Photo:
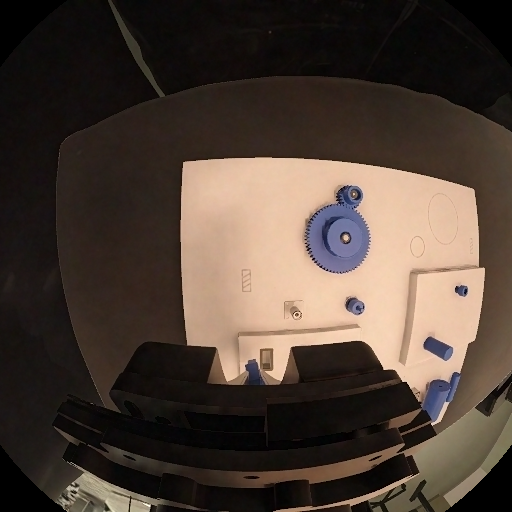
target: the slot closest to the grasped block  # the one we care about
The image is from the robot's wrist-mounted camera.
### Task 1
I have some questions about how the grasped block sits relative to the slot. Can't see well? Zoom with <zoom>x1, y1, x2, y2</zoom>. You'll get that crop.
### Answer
<zoom>190, 300, 290, 400</zoom>
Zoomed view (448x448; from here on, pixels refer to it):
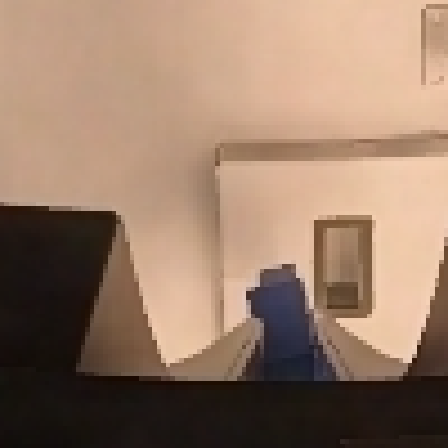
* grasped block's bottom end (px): (288, 310)
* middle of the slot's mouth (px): (343, 269)
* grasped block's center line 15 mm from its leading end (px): (290, 350)
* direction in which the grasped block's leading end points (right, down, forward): [-0.02, 0.04, 1.00]
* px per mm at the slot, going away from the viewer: 4.1
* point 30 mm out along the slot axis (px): (353, 346)
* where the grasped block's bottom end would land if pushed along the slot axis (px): (287, 245)
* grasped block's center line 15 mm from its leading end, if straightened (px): (289, 355)

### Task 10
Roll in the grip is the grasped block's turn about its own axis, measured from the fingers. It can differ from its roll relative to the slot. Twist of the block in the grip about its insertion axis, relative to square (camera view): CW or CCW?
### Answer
CCW

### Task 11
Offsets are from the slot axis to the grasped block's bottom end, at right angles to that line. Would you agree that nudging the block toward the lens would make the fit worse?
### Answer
Yes

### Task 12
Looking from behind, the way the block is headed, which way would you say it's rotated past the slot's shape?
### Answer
Counterclockwise.

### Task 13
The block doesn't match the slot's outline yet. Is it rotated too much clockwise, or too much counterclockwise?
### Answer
It's rotated too much counterclockwise.

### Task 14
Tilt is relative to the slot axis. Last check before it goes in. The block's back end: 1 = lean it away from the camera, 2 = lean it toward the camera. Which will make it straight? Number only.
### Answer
1

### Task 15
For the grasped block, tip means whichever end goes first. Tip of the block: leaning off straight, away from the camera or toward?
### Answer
Away
